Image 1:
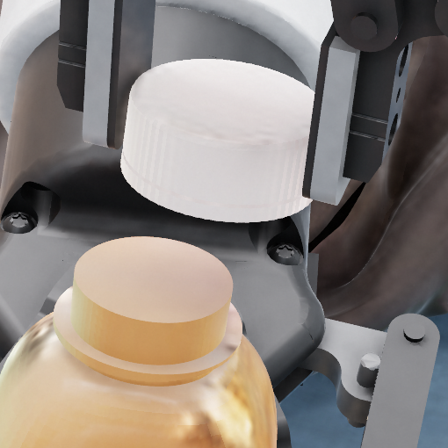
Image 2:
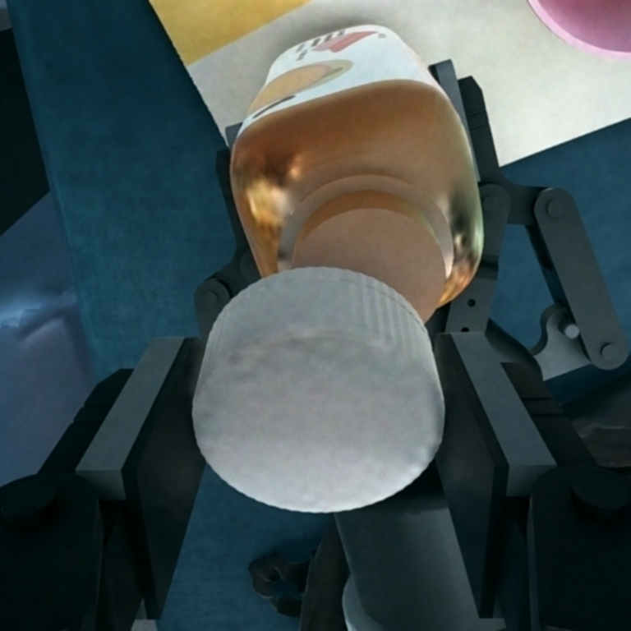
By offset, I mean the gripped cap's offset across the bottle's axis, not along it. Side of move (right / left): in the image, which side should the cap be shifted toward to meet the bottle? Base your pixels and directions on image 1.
Left

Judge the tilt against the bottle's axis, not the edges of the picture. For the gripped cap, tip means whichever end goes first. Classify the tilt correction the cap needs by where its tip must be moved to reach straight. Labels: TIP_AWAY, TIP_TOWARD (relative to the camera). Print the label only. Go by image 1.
TIP_AWAY
